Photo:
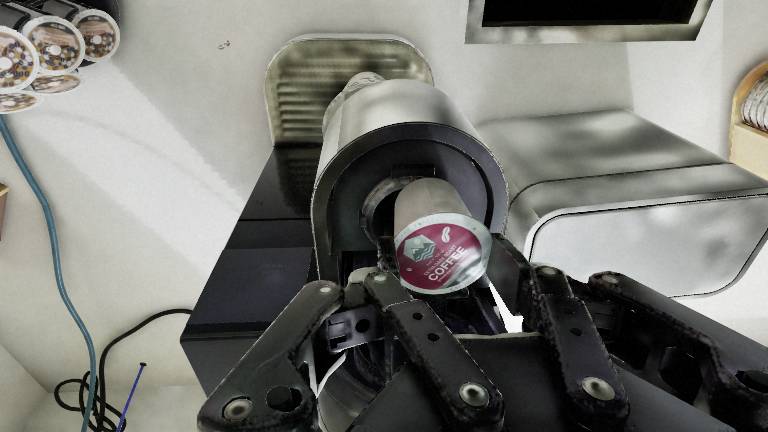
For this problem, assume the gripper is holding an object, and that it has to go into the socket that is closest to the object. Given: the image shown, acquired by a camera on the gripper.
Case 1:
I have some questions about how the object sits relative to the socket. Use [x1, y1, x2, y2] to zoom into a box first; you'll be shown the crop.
[340, 120, 530, 310]
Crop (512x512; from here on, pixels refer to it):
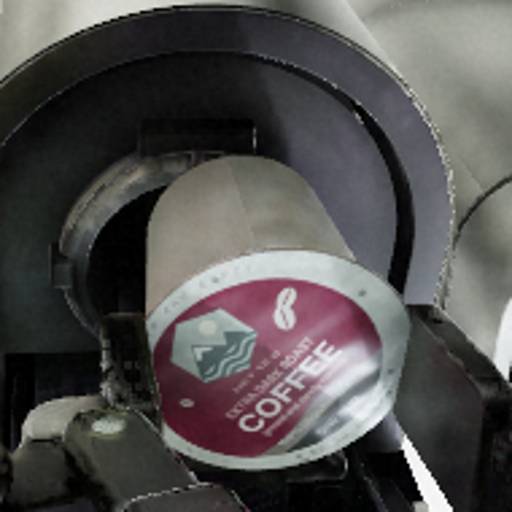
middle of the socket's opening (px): (191, 272)
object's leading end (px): (234, 231)
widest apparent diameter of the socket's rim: 211 px
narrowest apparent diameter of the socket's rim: 170 px
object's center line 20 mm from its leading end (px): (249, 286)
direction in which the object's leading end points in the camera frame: [-0.05, -0.56, 0.83]
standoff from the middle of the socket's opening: 1 mm
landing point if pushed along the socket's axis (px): (233, 228)
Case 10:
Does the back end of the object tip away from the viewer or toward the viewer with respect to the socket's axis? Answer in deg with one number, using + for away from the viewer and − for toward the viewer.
0
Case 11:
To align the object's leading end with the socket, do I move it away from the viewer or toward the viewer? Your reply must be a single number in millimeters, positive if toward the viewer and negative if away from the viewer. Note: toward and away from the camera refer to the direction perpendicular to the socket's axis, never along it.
-9
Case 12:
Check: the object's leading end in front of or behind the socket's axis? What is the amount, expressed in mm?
9 mm in front
